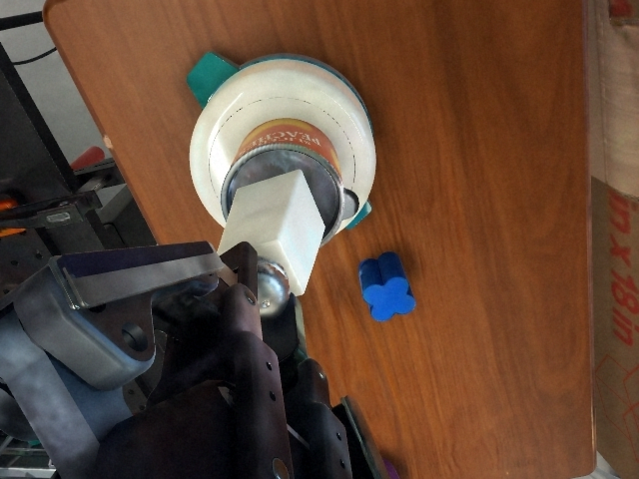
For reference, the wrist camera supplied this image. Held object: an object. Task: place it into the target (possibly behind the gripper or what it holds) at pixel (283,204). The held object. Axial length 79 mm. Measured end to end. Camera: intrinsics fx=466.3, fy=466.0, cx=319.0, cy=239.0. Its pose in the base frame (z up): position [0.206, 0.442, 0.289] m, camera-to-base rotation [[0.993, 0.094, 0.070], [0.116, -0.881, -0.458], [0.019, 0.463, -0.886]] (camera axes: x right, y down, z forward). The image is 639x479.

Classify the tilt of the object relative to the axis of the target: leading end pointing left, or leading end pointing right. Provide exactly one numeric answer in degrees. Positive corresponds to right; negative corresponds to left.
4

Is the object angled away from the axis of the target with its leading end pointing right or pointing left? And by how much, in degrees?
4° right

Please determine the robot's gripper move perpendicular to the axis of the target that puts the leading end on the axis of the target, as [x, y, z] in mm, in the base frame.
[0.5, -0.1, 0.0]

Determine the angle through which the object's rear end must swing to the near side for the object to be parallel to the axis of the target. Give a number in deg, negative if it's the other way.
5

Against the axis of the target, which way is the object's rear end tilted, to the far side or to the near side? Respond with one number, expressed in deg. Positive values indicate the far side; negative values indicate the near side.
5

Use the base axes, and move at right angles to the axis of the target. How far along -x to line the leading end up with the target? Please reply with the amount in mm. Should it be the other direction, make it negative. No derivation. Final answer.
-0.5

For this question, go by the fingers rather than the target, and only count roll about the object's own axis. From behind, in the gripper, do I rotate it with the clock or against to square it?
against

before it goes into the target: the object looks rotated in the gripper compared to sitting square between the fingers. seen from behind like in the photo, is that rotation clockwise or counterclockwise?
clockwise

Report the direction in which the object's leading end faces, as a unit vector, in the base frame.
[0.08, 0.09, -0.99]

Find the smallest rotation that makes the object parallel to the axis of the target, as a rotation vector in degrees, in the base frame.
[-5, 5, 0]
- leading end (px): (281, 208)
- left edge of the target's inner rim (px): (227, 196)
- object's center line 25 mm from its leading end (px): (274, 233)
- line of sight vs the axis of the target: 23°
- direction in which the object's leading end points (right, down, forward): [0.07, -0.53, 0.85]
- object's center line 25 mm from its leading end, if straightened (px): (279, 230)
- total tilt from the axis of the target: 7°
